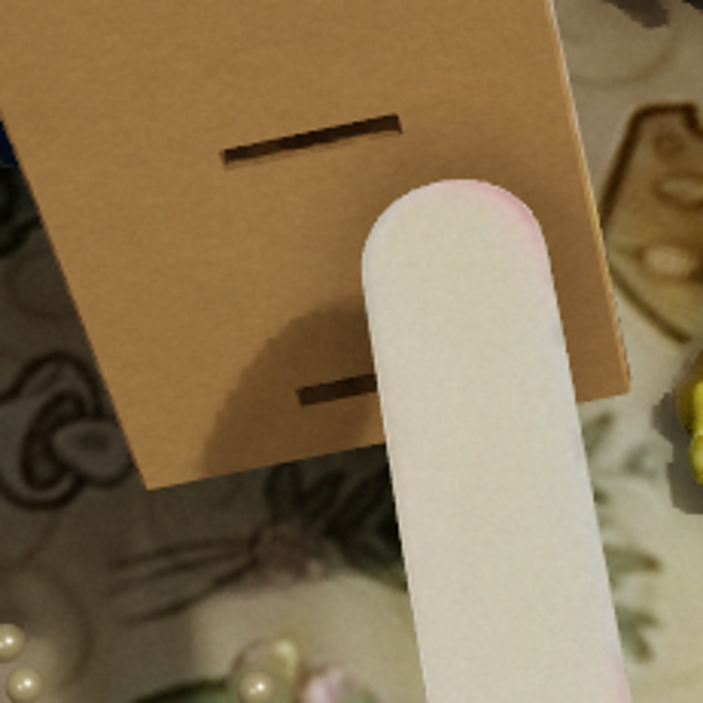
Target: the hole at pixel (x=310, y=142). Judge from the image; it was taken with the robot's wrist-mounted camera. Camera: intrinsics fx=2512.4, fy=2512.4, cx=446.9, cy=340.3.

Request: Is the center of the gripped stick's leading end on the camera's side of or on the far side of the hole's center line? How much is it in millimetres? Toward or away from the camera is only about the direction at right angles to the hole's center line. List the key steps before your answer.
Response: Leading end at (440, 184), hole at (310, 142)
Gap along the axis ≈ 10.8 mm
Pushed straight in, it lands at (432, 108)
Its miss has a component of 24.7 px towards the camera
Scale that way ≈ 10.09 px/mm
Offset = 24.7 / 10.09 = 2.4 mm
=> camera's side, 2.4 mm
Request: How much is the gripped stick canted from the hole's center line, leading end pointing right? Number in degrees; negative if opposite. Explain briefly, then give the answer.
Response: Leading end at (440, 184)
30 mm back along its center line: (499, 536)
If it were straight, that would be at (468, 433)
The difference has a component of 28.3 px right
At about 13.93 px/mm, that's 28.3 / 13.93 = 2.0 mm
Its rear end leans asin(2.0 / 30) = 4° that way, so its leading end points left
=> -4
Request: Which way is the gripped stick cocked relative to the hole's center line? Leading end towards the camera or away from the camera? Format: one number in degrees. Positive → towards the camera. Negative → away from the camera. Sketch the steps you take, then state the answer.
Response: If it were straight, the gripped stick would be seen about 35° from end-on
It's seen about 61° from end-on
Its rear end leans 61 - 35 = 26° away from the camera, so its leading end points towards the camera
=> 26
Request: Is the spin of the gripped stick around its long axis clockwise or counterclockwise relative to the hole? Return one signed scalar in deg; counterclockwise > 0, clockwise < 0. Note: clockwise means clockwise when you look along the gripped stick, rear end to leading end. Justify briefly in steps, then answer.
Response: Across its leading end, its midline runs from (385, 196) to (496, 173)
Matched to the hole, that would run from (385, 196) to (496, 173)
So it's rolled about 0°
=> 0
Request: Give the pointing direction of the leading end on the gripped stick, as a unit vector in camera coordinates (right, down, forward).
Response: [-0.15, -0.89, 0.43]
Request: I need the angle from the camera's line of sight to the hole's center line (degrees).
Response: 34°
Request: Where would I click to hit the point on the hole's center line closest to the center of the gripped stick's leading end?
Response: (313, 219)
